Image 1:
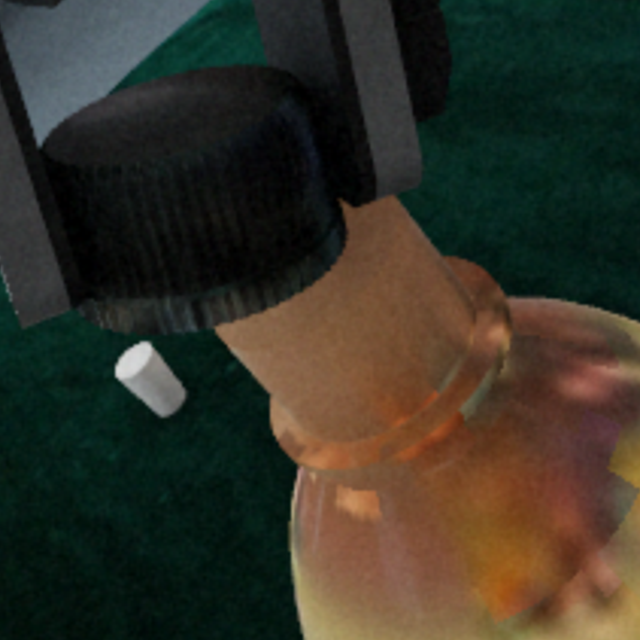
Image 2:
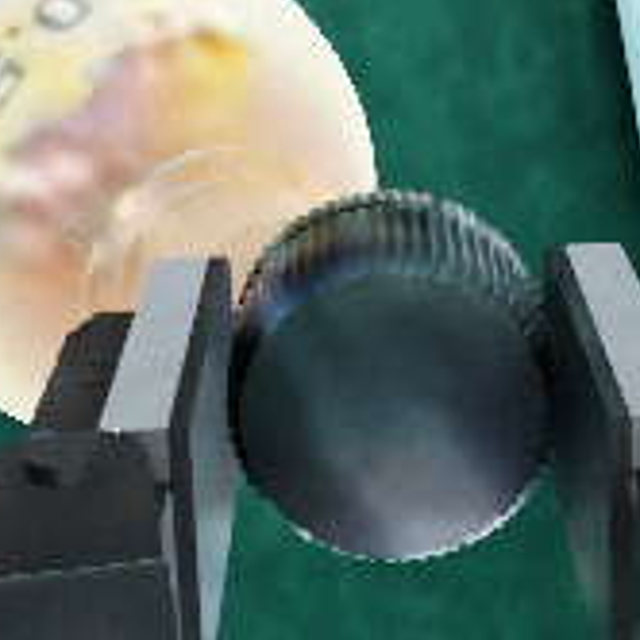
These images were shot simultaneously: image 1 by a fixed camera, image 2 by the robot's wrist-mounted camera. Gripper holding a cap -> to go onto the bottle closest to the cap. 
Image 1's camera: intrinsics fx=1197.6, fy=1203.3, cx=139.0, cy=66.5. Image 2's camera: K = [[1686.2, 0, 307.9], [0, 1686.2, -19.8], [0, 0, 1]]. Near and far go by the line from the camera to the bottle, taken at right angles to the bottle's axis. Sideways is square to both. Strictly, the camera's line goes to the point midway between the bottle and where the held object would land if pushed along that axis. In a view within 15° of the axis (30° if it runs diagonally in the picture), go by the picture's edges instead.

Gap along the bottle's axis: 8.8 mm
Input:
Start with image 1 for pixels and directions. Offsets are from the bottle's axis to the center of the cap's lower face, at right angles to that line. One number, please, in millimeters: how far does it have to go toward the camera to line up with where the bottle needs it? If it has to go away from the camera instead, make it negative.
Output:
-2.2 mm
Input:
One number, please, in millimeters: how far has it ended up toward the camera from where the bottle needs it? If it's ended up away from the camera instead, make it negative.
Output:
+2.2 mm
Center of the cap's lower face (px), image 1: [208, 259]
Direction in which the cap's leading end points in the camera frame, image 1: [0.26, 0.93, 0.26]
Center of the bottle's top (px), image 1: [302, 261]
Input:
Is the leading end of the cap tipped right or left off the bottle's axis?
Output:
Left
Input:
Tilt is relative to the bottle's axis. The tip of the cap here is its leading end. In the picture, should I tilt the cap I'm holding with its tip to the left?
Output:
No
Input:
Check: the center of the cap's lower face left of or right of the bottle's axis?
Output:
Left
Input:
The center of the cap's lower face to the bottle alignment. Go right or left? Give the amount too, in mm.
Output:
Right, 7.7 mm
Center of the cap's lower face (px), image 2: [388, 337]
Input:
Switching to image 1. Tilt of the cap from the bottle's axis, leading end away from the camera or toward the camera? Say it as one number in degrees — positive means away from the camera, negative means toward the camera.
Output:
-1.1
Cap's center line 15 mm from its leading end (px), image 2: [392, 407]
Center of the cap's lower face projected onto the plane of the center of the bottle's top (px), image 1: [255, 315]
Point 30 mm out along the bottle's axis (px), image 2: [411, 468]
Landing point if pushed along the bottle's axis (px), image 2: [351, 306]
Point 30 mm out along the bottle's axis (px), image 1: [137, 61]
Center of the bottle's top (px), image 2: [280, 338]
